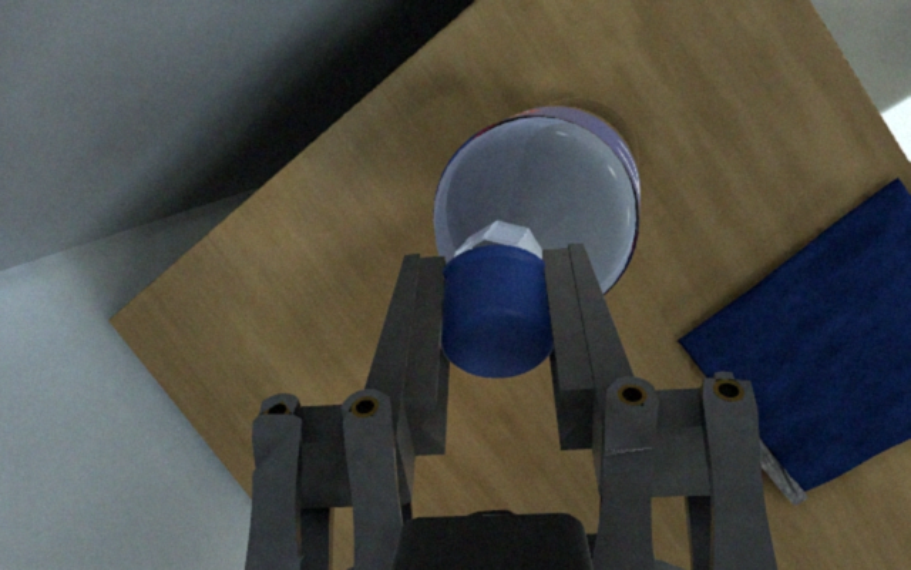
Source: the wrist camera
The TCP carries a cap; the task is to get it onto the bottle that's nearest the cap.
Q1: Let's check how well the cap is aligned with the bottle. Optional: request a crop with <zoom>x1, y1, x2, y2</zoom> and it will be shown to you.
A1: <zoom>370, 170, 580, 380</zoom>
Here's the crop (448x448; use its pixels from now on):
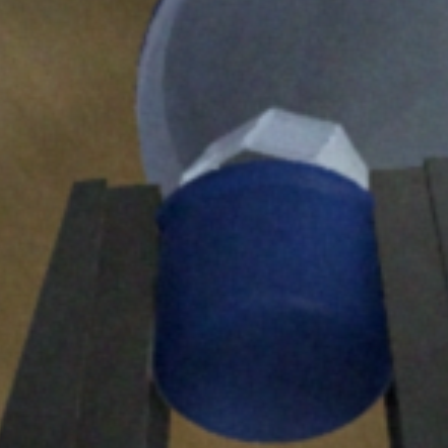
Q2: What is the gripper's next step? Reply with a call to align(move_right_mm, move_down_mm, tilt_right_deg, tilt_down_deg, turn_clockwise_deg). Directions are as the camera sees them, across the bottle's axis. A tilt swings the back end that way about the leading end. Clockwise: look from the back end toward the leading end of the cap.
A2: align(-3.0, 0.7, -13, -28, 0)
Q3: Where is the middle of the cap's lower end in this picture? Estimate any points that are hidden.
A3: (268, 248)
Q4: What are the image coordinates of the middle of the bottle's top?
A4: (261, 231)
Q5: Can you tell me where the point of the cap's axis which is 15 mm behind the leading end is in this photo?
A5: (271, 333)
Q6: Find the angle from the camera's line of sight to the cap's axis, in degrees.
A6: 47.2
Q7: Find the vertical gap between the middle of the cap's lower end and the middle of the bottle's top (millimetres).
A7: 9.1
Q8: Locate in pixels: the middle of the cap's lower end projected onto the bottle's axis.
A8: (246, 251)
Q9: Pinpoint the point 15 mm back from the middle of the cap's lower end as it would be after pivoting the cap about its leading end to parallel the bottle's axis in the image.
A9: (243, 285)
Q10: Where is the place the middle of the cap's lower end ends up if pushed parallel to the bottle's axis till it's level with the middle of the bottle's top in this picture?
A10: (281, 228)
